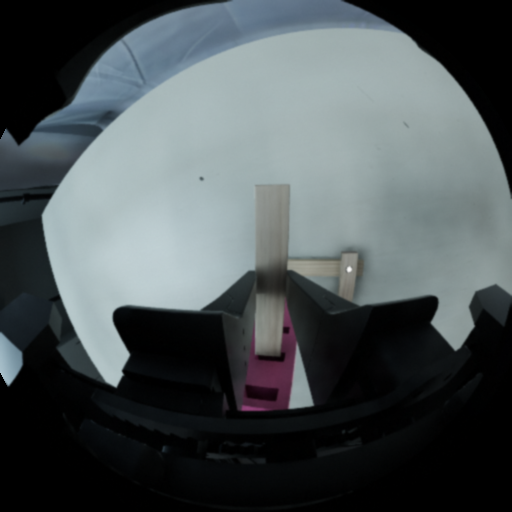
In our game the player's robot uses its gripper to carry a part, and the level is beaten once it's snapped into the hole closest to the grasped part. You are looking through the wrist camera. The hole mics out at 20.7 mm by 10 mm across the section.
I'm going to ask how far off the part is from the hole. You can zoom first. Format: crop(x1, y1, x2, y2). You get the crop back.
crop(210, 280, 330, 400)
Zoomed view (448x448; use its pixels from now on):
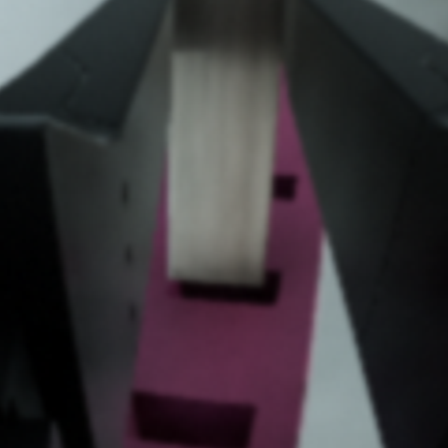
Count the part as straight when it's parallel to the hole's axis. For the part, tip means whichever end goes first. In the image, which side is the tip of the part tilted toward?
Left
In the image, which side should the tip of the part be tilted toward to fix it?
Right
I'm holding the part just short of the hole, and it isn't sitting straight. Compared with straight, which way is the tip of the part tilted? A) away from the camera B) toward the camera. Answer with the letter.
A
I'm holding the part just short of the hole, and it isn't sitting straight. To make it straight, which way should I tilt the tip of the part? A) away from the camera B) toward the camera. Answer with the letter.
B
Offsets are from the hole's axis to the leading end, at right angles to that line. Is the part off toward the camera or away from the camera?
away from the camera
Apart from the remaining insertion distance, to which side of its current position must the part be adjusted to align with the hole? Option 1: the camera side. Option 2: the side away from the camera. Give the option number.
1
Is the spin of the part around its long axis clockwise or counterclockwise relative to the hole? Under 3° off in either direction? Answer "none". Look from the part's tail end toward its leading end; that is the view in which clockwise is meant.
Counterclockwise
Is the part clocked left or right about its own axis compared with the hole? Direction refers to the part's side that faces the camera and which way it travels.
Right
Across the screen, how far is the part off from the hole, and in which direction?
1.4 mm to the left
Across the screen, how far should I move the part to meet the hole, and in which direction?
1.4 mm to the right
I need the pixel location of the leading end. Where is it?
(217, 273)
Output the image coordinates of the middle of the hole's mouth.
(225, 284)
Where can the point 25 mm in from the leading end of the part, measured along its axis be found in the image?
(221, 173)
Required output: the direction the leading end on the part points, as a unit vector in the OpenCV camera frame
[0.00, 0.96, 0.29]
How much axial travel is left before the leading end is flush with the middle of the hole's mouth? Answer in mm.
1.1 mm
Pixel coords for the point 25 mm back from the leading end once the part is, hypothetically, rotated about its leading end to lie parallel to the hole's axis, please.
(211, 168)
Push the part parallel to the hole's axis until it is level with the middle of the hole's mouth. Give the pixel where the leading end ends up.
(217, 277)
